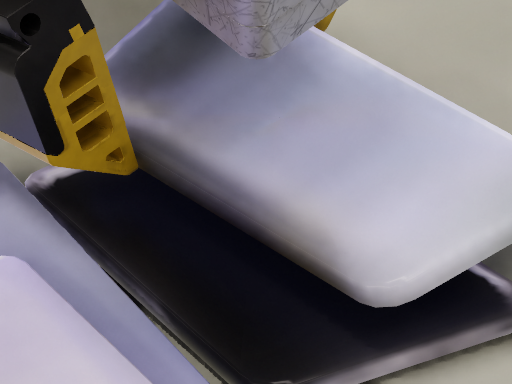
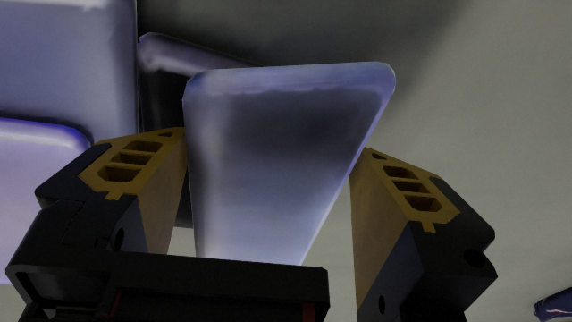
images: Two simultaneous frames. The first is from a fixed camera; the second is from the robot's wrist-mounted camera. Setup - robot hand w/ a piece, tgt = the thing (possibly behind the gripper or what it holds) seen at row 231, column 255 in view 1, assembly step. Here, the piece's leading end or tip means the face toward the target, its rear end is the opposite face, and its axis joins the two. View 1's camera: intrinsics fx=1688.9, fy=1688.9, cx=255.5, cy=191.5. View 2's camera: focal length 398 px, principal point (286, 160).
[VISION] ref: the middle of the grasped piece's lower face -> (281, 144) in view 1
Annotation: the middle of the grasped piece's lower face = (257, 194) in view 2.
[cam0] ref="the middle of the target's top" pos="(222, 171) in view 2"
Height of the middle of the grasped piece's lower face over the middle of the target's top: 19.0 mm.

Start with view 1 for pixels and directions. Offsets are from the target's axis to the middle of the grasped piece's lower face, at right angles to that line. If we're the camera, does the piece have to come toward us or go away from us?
toward us
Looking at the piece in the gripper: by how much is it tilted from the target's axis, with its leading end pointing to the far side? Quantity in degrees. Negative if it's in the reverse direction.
4
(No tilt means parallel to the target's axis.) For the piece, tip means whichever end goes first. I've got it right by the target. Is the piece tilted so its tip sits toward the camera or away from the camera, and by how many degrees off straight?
Tip away from the camera, 4°
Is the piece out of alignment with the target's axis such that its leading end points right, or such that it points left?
Right
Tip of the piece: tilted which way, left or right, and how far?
9° to the right
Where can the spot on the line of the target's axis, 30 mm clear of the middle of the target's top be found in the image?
(242, 142)
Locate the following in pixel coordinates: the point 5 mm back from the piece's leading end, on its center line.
(276, 130)
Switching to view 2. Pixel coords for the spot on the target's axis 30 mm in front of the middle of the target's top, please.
(225, 221)
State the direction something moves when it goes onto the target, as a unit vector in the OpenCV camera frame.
[-0.14, -0.79, 0.59]
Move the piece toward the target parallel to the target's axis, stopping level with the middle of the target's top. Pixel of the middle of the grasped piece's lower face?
(253, 163)
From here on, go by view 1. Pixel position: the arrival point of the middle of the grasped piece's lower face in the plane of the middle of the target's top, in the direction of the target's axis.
(288, 199)
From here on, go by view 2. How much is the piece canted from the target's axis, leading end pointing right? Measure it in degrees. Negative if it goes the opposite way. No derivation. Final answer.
10
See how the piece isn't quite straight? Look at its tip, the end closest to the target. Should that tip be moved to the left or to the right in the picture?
Left
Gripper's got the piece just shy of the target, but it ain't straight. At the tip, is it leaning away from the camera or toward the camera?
Away
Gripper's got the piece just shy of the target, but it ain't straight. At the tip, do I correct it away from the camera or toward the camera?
Toward
